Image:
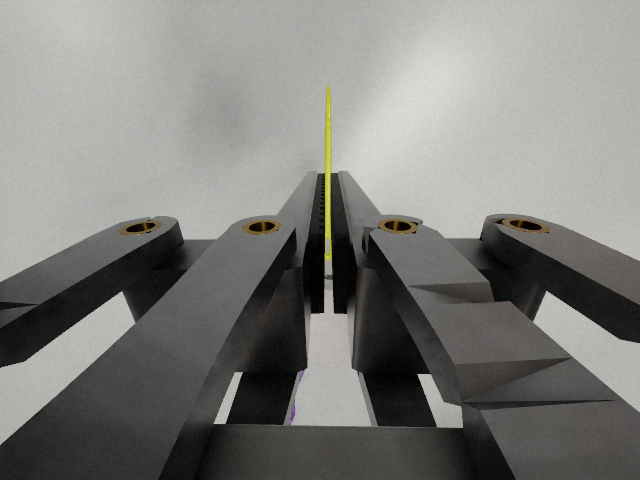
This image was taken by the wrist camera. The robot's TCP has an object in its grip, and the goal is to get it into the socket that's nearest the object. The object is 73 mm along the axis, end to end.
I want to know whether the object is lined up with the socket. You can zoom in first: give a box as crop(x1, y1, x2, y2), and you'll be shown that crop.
crop(280, 190, 390, 300)
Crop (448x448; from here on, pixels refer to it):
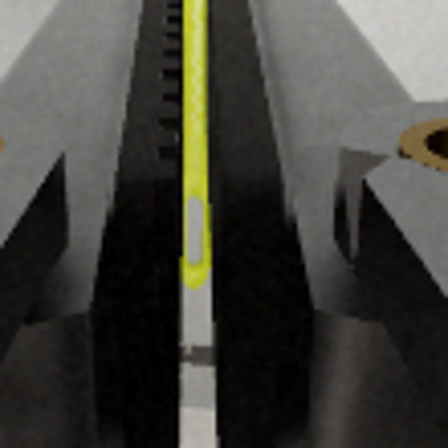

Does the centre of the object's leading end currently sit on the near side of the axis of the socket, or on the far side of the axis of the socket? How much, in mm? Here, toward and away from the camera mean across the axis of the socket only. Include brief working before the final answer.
Leading end at (193, 287), socket at (203, 355)
Gap along the axis ≈ 6.6 mm
Pushed straight in, it lands at (188, 335)
Its miss has a component of 17.2 px to the far side
Scale that way ≈ 4.54 px/mm
Offset = 17.2 / 4.54 = 3.8 mm
Answer: far side, 3.8 mm

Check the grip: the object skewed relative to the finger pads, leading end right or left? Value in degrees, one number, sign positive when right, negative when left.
0

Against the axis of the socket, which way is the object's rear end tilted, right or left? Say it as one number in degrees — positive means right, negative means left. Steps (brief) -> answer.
Leading end at (193, 287)
30 mm back along its center line: (194, 38)
If it were straight, that would be at (224, 40)
The difference has a component of 29.1 px left
At about 9.49 px/mm, that's 29.1 / 9.49 = 3.1 mm
Its rear end leans asin(3.1 / 30) = 6° that way, so its leading end points right
Answer: -6

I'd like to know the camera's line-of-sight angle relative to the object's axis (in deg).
61 deg

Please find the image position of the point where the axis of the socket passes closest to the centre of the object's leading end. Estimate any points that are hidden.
(209, 306)
